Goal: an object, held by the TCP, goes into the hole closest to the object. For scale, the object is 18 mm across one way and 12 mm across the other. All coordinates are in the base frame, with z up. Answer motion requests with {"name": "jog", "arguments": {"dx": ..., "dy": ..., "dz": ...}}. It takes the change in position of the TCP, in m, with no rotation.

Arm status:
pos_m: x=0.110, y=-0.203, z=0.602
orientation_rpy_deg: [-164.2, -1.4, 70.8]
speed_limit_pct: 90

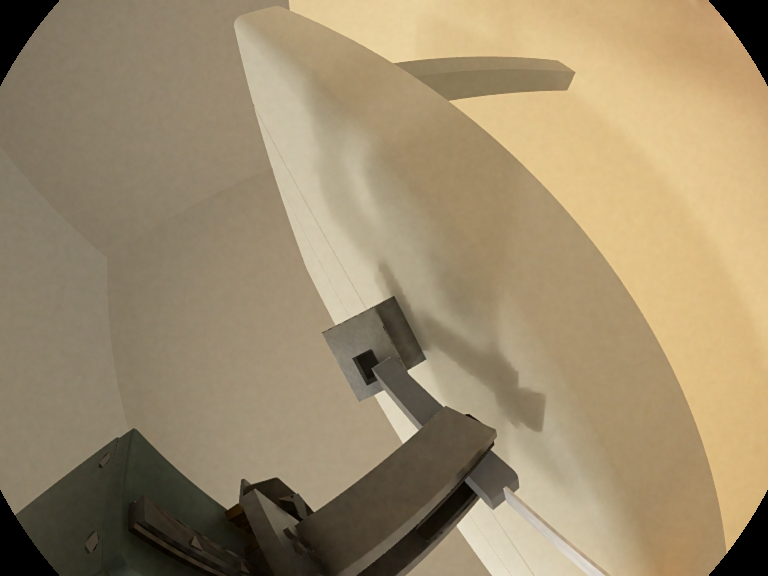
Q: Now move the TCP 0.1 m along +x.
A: {"name": "jog", "arguments": {"dx": 0.100, "dy": 0.000, "dz": 0.000}}
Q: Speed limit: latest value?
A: 90%
